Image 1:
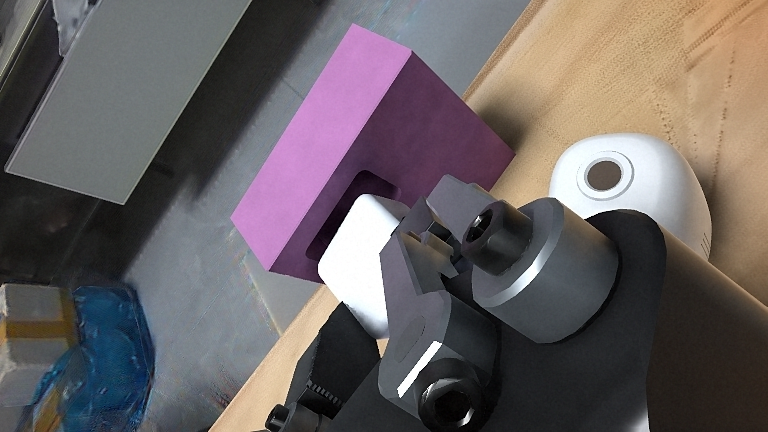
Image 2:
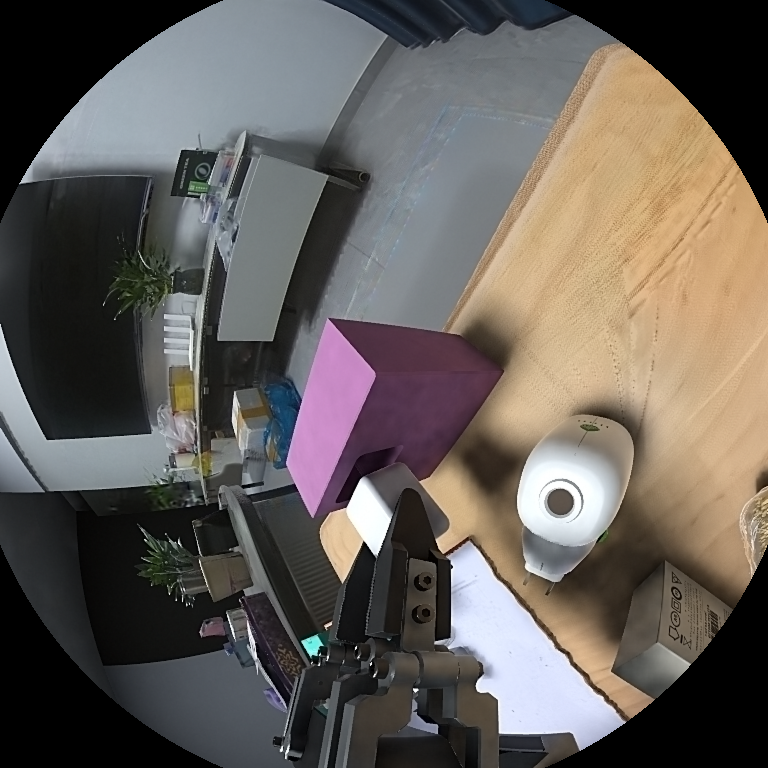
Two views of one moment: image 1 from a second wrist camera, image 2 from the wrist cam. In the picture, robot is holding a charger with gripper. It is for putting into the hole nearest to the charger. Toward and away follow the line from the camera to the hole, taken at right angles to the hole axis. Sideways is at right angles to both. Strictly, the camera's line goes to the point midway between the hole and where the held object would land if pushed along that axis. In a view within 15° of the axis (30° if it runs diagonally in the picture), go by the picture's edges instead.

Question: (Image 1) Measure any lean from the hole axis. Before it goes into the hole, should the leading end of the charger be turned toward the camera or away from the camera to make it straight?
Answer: away

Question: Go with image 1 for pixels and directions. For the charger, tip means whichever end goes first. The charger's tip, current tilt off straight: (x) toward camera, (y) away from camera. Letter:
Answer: x

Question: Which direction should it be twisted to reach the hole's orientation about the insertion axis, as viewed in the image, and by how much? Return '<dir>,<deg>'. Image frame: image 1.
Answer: clockwise,8

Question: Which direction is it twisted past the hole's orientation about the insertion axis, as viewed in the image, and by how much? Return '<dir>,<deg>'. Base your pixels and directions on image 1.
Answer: counterclockwise,8

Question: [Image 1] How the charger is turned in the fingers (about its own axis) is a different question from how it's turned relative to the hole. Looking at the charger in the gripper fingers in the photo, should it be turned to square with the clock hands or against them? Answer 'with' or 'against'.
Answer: with

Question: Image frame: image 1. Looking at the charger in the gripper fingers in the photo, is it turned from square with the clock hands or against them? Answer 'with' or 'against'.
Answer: against

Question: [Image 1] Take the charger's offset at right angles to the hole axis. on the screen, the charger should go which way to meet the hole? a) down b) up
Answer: b

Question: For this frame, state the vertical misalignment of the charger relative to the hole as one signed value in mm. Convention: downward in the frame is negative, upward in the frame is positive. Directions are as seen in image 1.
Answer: -2 mm
